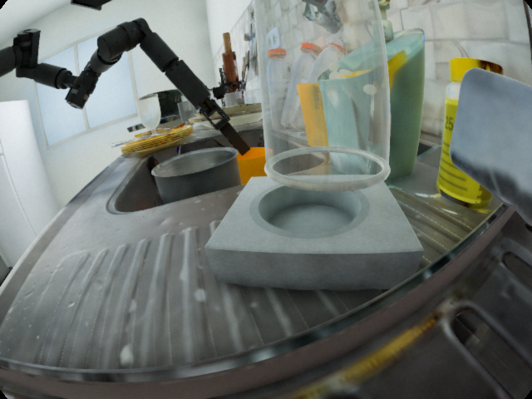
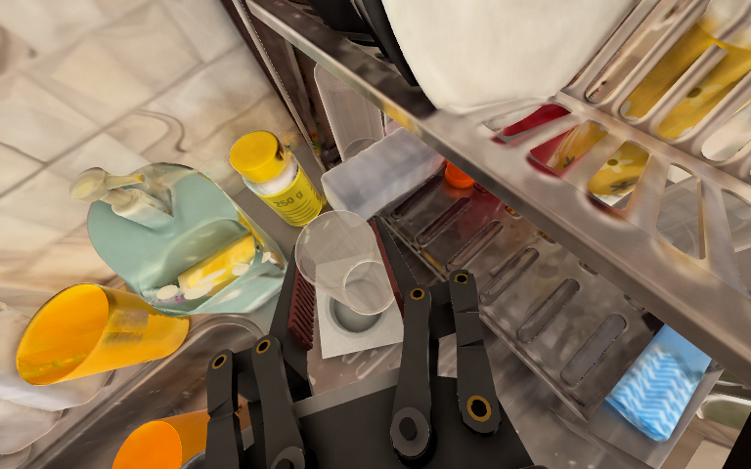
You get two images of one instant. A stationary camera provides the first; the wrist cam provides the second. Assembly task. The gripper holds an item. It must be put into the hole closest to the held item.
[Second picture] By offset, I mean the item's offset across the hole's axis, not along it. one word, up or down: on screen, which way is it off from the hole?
up

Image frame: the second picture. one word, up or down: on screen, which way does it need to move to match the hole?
down

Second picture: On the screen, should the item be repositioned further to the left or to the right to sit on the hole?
It should be repositioned further to the left.

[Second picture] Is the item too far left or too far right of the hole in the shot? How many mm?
Right, 21 mm
